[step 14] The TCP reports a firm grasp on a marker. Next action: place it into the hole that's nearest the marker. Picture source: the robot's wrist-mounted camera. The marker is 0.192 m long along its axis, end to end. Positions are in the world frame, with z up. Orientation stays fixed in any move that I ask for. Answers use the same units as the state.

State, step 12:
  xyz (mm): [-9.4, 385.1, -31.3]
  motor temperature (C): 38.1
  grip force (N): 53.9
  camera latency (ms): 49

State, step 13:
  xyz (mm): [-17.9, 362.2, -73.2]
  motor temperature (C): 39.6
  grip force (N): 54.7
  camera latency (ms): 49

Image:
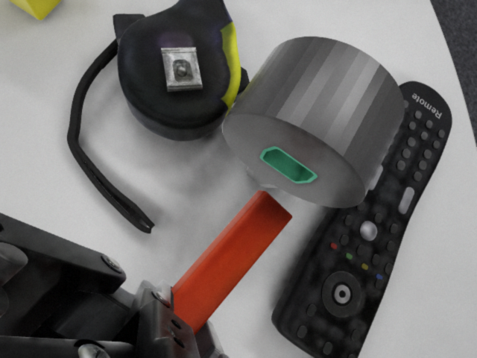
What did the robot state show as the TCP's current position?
[-17.9, 362.2, -73.2]
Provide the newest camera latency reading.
49 ms
